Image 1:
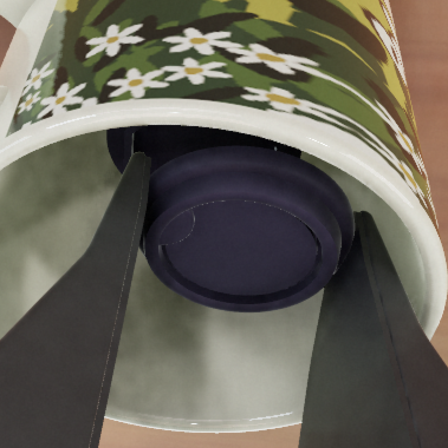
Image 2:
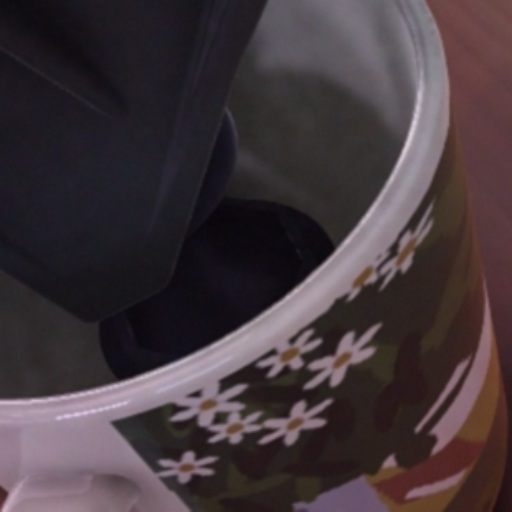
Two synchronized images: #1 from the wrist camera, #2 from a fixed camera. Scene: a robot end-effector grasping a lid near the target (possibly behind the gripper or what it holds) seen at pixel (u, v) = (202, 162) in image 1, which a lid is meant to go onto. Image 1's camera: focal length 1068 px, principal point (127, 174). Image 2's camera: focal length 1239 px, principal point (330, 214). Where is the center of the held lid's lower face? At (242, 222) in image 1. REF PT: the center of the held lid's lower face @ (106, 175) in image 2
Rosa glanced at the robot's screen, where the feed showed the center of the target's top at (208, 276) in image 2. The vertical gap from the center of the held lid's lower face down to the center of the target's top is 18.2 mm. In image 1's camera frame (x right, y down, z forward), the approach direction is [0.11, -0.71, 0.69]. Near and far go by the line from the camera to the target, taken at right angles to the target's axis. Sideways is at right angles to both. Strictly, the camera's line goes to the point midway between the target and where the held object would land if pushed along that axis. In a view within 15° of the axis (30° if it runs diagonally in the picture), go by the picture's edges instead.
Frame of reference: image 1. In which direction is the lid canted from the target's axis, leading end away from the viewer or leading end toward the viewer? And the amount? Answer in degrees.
1.4° toward

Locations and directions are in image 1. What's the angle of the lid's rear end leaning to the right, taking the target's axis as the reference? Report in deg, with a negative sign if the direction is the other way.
-1.0

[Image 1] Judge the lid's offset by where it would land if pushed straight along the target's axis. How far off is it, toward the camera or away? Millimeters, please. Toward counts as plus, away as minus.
+5 mm

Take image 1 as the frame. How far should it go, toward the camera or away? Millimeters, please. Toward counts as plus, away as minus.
-5 mm

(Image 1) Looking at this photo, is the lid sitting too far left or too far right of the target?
It's sitting too far right.

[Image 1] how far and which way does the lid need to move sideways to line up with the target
8 mm left
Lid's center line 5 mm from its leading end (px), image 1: (240, 245)
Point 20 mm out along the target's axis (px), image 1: (194, 247)
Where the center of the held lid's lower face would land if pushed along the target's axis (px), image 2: (157, 260)
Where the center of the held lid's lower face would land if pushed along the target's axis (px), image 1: (246, 145)
